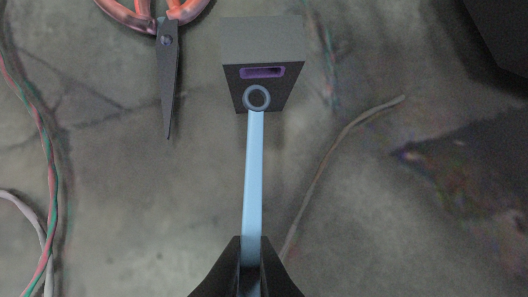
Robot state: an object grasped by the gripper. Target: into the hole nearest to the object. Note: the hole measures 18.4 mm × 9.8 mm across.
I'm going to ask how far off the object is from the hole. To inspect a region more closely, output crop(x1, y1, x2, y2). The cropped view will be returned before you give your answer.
crop(170, 30, 340, 200)
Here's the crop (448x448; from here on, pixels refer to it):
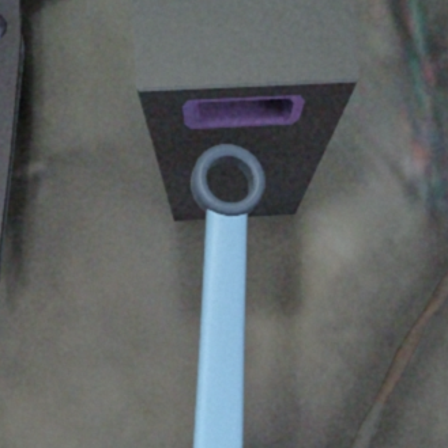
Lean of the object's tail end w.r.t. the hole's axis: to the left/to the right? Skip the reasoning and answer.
left
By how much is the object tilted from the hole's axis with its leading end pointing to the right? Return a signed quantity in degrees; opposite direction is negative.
6
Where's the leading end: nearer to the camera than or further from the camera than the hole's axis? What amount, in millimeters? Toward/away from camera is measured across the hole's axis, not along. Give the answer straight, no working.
further, 2 mm
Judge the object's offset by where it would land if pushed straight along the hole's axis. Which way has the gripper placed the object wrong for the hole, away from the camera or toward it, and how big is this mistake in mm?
Away from the camera, 2 mm.
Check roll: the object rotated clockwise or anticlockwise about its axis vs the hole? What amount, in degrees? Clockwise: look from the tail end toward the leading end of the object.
clockwise, 11°
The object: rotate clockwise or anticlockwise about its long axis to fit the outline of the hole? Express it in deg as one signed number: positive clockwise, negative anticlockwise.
-11
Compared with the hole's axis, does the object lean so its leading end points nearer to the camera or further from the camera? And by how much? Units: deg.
0°
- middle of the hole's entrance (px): (243, 112)
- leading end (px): (229, 147)
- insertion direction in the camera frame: [-0.07, -0.99, 0.11]
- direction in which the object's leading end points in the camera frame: [0.03, -0.99, 0.10]
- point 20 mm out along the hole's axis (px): (250, 216)
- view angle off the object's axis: 68°
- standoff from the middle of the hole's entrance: 6 mm
